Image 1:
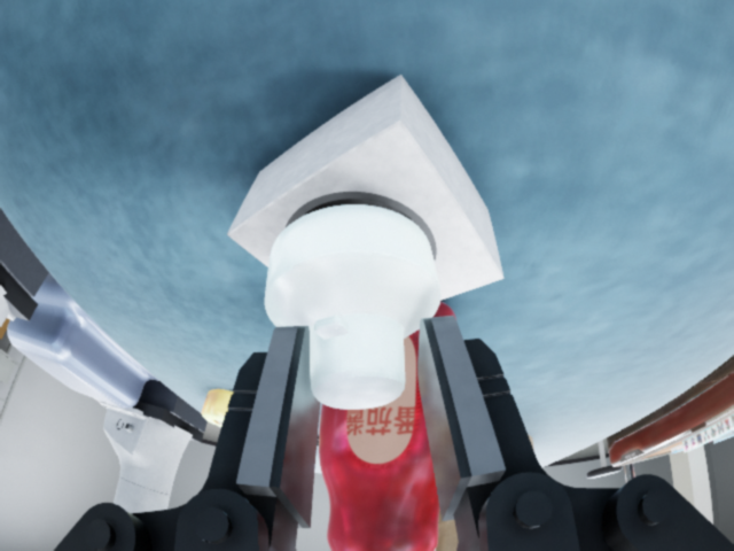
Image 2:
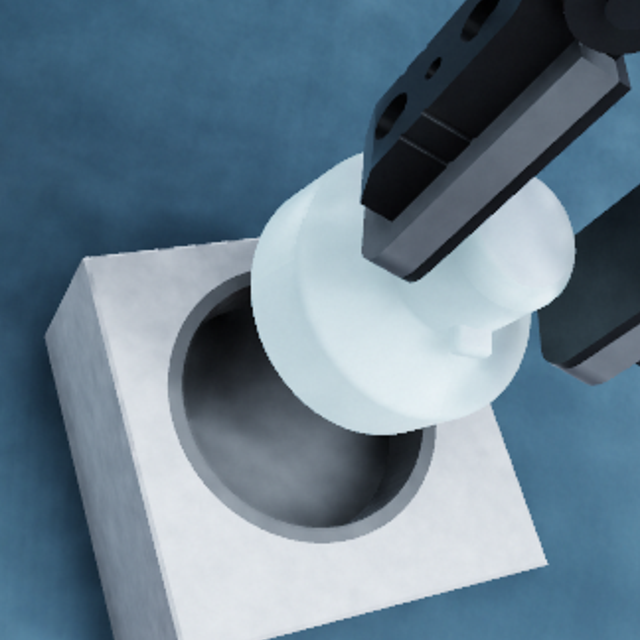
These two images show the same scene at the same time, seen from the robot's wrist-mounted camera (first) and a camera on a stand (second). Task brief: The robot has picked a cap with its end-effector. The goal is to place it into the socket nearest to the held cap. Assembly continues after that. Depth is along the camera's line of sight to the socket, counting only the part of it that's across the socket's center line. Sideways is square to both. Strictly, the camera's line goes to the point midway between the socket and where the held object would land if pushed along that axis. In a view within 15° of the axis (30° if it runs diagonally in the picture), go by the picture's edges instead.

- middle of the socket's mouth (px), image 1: [358, 254]
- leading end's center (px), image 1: [350, 263]
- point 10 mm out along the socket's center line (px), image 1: [355, 278]
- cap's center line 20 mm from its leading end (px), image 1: [354, 332]
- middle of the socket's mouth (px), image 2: [306, 398]
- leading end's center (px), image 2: [364, 305]
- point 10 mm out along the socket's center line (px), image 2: [332, 379]
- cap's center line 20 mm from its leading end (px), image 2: [446, 268]
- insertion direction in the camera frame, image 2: [-0.28, 0.35, 0.90]
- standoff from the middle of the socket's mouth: 15 mm
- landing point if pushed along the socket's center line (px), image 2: [325, 338]
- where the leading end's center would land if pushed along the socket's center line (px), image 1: [356, 225]
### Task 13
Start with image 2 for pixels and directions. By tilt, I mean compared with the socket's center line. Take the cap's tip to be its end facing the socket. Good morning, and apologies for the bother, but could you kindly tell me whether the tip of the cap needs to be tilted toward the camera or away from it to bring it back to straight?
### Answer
Away
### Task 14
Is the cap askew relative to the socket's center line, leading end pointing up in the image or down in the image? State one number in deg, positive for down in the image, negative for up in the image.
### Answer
-9
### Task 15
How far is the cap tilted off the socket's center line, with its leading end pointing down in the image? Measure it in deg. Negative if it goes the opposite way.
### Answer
-9
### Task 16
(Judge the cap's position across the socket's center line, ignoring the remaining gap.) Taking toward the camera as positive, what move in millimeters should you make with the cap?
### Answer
10 mm
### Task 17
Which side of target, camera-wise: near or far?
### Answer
Far.
